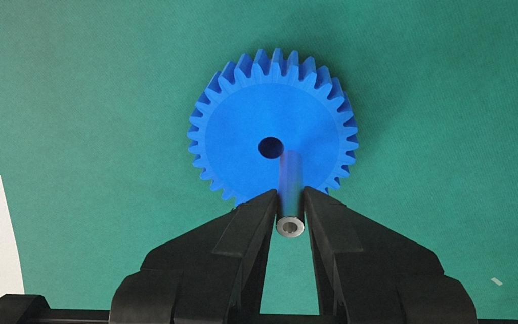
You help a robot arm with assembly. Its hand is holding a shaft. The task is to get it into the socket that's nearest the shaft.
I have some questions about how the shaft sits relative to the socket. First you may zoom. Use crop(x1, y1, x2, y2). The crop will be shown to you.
crop(240, 110, 340, 210)
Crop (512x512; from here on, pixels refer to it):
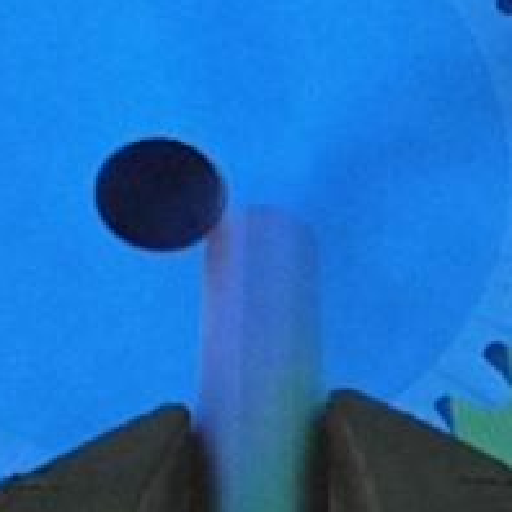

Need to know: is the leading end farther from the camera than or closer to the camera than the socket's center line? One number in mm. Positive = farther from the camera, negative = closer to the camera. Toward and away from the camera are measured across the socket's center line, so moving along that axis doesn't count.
-1.2

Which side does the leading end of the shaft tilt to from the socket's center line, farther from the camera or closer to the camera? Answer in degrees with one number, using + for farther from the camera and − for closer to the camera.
-1

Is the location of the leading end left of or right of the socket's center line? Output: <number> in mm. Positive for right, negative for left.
11.4

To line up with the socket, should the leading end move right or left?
left
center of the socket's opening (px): [160, 195]
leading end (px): [261, 252]
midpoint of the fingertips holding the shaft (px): [259, 451]
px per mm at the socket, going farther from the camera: 7.9
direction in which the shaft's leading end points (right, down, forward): [0.08, -0.53, 0.84]
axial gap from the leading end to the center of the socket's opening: 13.0 mm
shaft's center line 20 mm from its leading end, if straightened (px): [259, 358]
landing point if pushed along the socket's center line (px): [263, 192]
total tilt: 1°
